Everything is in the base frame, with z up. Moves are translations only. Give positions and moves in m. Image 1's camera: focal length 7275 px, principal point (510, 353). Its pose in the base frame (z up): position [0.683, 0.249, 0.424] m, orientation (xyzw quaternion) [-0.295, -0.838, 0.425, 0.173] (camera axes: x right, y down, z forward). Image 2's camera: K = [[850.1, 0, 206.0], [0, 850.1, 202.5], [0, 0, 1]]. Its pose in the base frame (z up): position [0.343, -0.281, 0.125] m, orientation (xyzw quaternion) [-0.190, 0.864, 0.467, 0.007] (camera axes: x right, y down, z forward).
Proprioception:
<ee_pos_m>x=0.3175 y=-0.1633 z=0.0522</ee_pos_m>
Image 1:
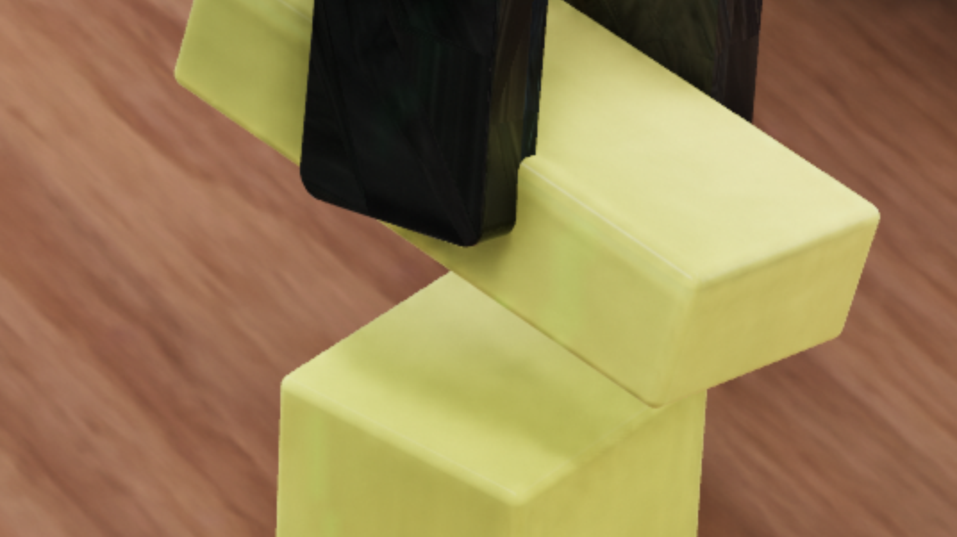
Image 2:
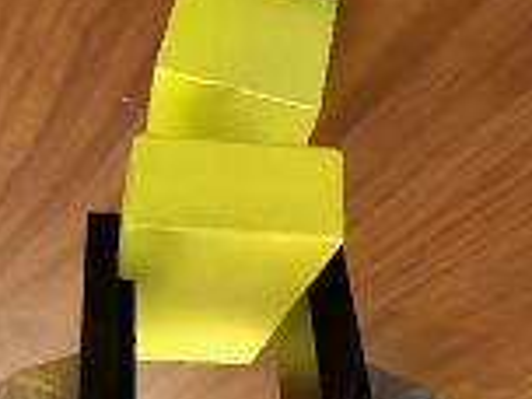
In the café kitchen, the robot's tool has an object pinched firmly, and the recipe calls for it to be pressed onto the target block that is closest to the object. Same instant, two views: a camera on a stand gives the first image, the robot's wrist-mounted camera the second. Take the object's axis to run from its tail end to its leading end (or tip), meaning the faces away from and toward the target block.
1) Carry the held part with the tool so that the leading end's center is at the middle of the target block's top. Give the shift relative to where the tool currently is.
x=0.0002 y=0.0001 z=-0.0179
